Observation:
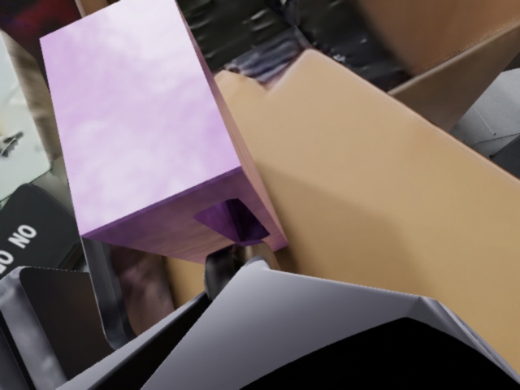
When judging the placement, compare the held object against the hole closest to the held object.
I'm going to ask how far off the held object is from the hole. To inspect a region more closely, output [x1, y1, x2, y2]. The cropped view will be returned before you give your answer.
[160, 140, 310, 290]
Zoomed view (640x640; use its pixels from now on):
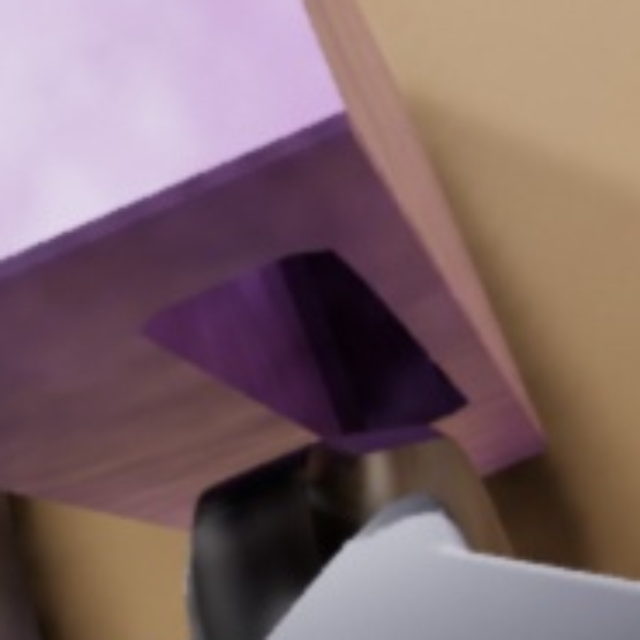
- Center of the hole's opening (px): [344, 376]
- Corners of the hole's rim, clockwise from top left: [124, 325], [331, 236], [472, 405], [351, 457]
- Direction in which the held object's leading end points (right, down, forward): [-0.39, -0.91, 0.16]
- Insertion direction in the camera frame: [-0.36, -0.88, 0.32]
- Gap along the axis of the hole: 0.5 cm
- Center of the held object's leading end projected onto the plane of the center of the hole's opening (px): [314, 392]
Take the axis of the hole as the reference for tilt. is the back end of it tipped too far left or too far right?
right
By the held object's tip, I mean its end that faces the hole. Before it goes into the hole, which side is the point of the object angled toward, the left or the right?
It's angled toward the left.
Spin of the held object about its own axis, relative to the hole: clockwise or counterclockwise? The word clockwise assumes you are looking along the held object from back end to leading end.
Counterclockwise
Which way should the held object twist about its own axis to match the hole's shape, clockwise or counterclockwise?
Clockwise
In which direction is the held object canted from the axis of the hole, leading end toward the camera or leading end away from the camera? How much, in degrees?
Toward, 9°
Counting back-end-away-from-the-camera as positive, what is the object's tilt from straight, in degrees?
9 degrees
